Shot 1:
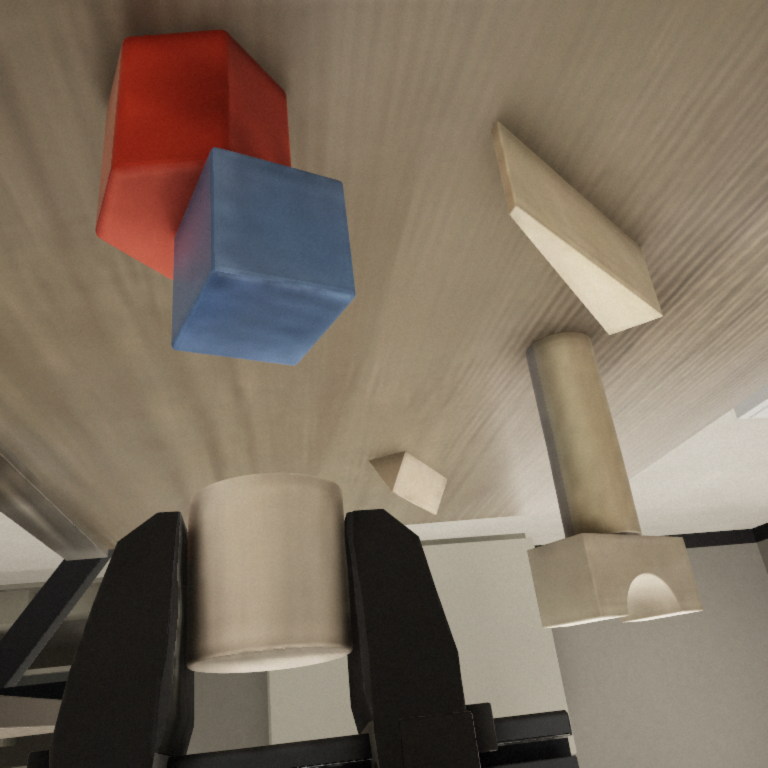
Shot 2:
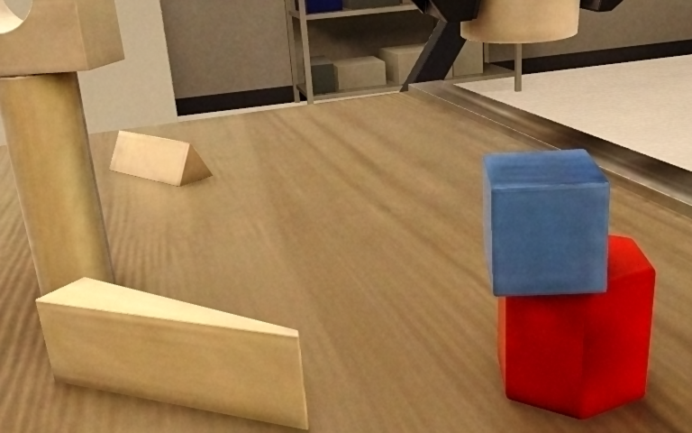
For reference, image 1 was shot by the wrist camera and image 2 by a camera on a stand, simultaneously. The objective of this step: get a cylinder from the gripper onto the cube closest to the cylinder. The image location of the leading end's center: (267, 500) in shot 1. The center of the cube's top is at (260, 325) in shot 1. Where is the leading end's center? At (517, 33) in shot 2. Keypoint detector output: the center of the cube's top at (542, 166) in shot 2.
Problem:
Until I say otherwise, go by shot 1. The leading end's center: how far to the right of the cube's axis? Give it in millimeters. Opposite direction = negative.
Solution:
0

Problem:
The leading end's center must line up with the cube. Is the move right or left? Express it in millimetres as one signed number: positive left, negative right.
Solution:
0
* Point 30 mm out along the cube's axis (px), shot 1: (265, 469)
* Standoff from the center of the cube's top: 32 mm

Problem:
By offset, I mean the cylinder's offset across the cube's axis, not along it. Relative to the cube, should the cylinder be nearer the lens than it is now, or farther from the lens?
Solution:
Nearer
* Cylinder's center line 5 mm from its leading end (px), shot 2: (518, 13)
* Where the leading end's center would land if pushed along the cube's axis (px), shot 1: (262, 356)
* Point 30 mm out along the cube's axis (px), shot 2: (543, 45)
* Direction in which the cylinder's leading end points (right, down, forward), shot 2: [0.06, 0.92, 0.38]
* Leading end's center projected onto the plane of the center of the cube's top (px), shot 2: (517, 154)

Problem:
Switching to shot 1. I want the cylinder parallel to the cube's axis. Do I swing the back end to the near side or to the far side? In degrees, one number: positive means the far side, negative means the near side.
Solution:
3

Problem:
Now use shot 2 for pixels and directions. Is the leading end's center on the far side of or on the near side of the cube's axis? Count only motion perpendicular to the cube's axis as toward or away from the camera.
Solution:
Far side

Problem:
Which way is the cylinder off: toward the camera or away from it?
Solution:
Away from the camera, 11 mm.
